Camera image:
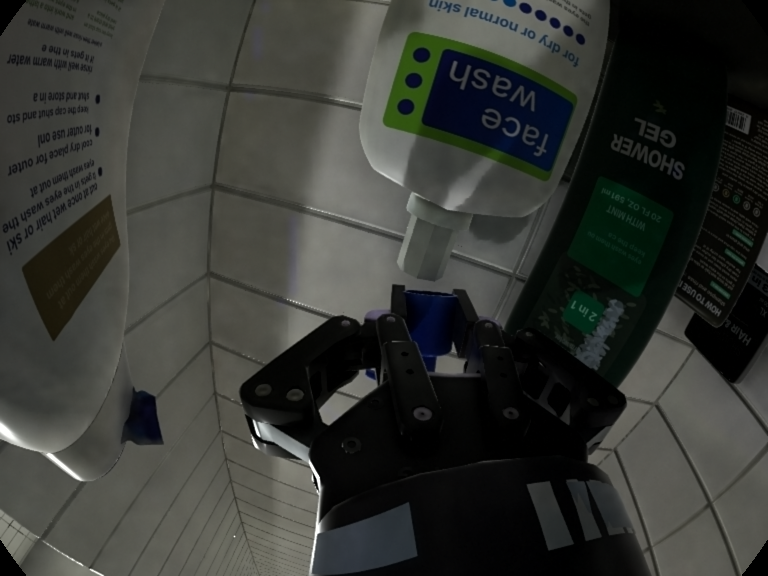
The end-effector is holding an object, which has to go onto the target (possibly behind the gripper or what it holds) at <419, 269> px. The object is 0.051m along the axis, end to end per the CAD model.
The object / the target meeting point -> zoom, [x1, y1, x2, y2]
[340, 240, 490, 390]
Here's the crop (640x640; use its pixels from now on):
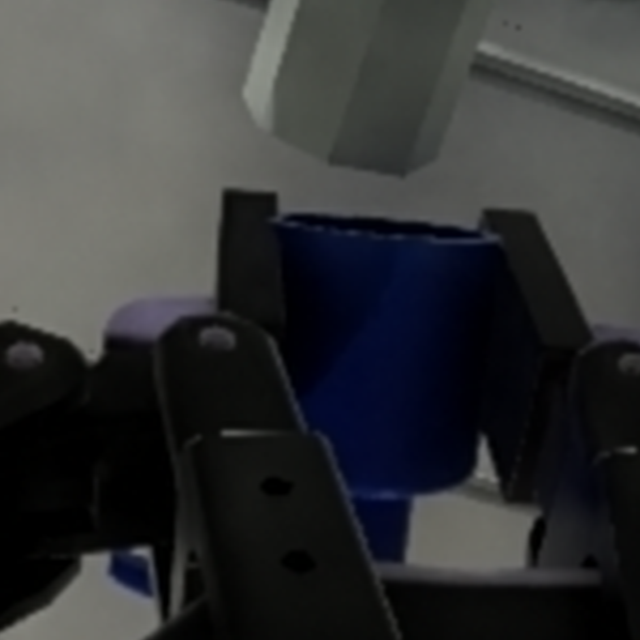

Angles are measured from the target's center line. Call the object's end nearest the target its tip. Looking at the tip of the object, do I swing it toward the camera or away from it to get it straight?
Toward

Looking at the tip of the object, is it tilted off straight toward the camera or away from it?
Away

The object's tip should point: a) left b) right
b

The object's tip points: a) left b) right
a
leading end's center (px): [384, 225]
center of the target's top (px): [339, 126]
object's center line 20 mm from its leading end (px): [369, 383]
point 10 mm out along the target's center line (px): [314, 197]
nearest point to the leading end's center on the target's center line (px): [315, 195]
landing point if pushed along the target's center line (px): [409, 157]
